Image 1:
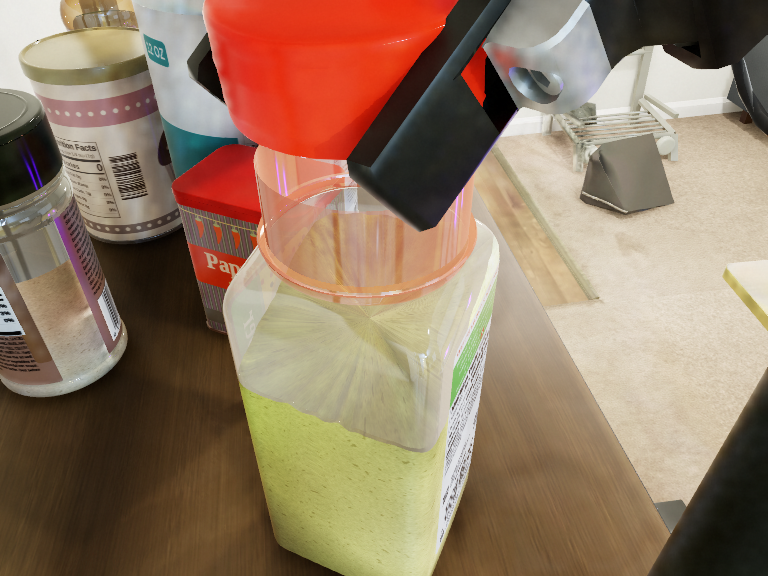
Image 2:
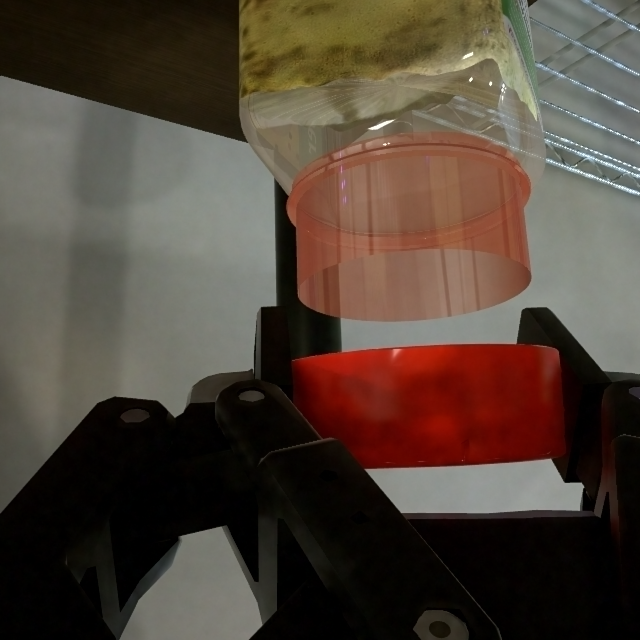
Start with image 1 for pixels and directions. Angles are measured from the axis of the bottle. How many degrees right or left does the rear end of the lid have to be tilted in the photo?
5° right.
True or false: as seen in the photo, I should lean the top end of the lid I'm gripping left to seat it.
False
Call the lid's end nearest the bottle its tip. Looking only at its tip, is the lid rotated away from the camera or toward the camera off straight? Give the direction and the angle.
Away from the camera, 5°
